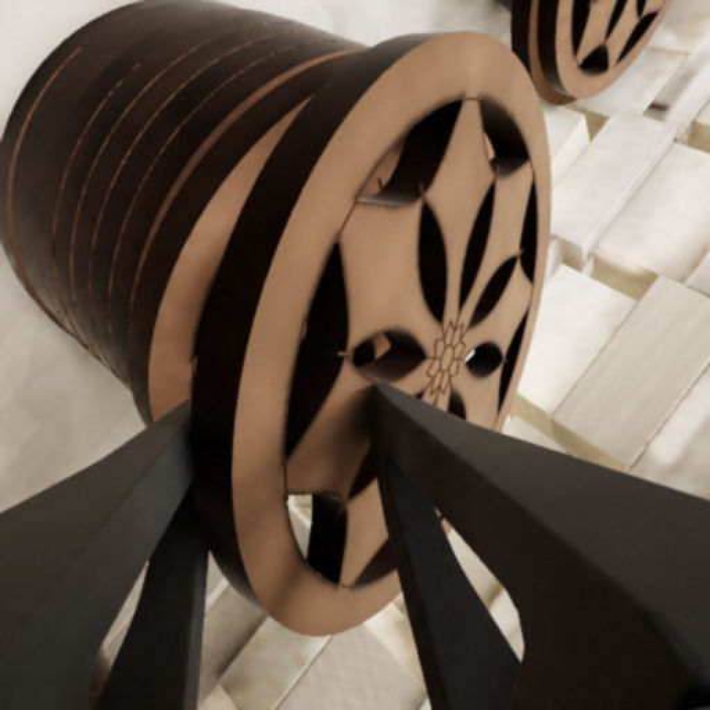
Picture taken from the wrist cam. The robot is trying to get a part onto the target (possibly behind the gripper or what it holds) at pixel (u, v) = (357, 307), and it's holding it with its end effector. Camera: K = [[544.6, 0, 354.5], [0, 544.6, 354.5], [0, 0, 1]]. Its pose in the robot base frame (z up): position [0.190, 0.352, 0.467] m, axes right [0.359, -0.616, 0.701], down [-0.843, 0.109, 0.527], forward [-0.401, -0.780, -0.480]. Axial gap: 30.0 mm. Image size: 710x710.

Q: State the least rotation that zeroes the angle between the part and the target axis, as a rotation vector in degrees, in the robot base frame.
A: [-3, -16, 0]

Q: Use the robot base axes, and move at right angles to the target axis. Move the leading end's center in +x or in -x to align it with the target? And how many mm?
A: -x, 6 mm

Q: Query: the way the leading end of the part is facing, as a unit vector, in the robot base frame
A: [-0.27, 0.05, -0.96]

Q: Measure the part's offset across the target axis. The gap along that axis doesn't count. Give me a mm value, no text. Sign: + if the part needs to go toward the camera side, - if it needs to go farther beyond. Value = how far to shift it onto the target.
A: -17

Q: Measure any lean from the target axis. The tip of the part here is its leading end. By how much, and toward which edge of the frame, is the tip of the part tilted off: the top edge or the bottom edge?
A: 16° toward the bottom edge

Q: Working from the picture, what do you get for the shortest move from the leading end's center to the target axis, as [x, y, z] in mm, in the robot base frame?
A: [-5.9, -15.7, 0.0]
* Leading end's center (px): (412, 348)
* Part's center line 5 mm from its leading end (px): (429, 353)
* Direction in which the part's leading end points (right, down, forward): [-0.81, -0.27, 0.53]
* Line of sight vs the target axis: 59 deg
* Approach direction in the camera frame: [-0.70, -0.53, 0.48]
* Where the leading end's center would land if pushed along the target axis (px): (330, 291)
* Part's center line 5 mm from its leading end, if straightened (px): (427, 358)
